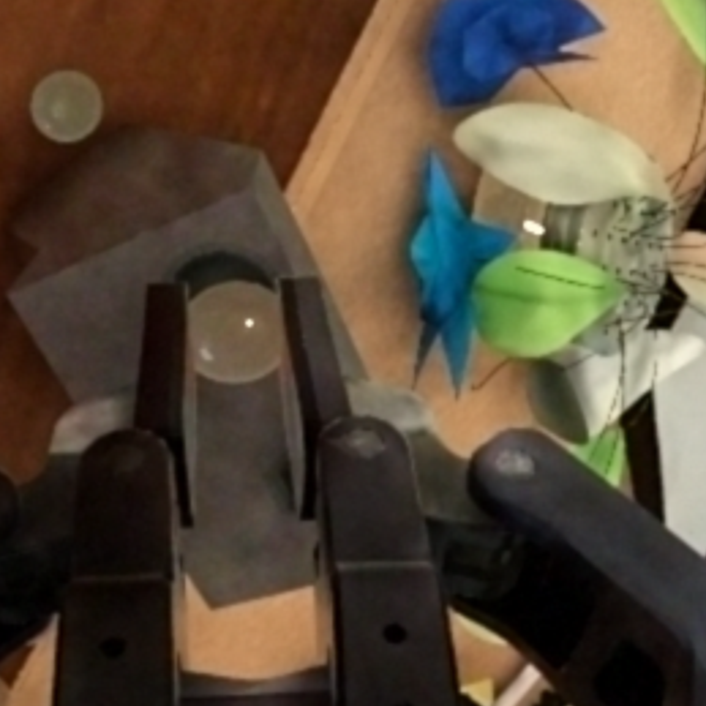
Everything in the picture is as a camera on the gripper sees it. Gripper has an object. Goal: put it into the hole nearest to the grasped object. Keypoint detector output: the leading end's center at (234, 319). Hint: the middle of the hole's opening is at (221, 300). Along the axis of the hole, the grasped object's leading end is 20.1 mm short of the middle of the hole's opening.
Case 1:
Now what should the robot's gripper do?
Tilt the object's tail end 10° left and 6° to the near side, pivoting on its leading end. Shift the object 3 mm left and 7 mm to the far side. Then push it straight in.
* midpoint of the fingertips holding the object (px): (235, 321)
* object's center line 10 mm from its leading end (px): (236, 354)
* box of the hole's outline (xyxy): [168, 251, 274, 346]
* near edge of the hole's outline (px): (233, 252)
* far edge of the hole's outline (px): (209, 346)
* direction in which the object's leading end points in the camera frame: [0.06, -0.57, 0.82]
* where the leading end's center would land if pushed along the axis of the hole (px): (245, 272)
